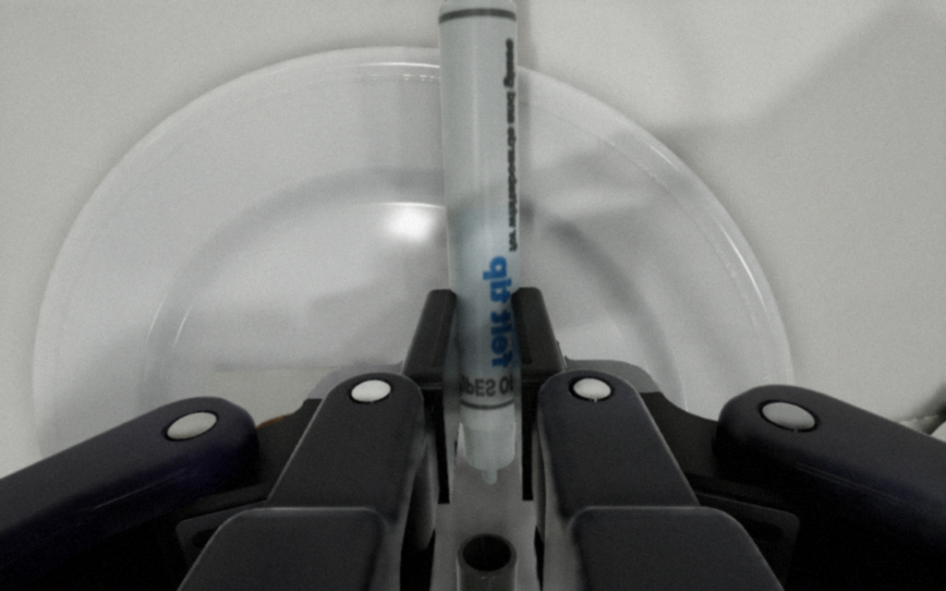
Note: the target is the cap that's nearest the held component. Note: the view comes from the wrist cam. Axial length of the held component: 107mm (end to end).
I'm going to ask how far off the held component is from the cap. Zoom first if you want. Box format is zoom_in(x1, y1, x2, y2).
zoom_in(370, 241, 720, 591)
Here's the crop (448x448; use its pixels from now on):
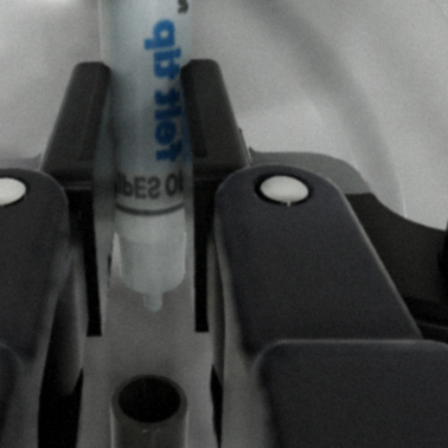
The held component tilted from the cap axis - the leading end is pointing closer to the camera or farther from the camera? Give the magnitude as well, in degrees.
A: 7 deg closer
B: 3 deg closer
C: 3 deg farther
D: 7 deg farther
D
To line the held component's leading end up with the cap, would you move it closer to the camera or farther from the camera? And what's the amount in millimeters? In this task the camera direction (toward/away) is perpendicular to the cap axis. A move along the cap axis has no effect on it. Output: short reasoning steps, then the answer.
Leading end at (153, 309), cap at (149, 399)
Gap along the axis ≈ 21.5 mm
Pushed straight in, it lands at (153, 412)
Its miss has a component of 13.1 px closer to the camera
Scale that way ≈ 3.86 px/mm
Offset = 13.1 / 3.86 = 3.4 mm
Final answer: 3.4 mm farther
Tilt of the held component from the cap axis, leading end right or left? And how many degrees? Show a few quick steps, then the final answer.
Leading end at (153, 309)
50 mm back along its center line: (145, 43)
If it were straight, that would be at (153, 36)
The difference has a component of 7.3 px left
At about 6.25 px/mm, that's 7.3 / 6.25 = 1.2 mm
Its rear end leans asin(1.2 / 50) = 1° that way, so its leading end points right
Final answer: 1 deg right
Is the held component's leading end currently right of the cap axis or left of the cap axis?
Right
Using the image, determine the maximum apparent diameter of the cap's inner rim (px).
62
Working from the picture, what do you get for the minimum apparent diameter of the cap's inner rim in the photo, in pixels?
45
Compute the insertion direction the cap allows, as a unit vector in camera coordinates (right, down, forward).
[0.01, 0.98, 0.20]
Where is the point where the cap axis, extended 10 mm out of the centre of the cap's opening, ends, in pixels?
(149, 353)
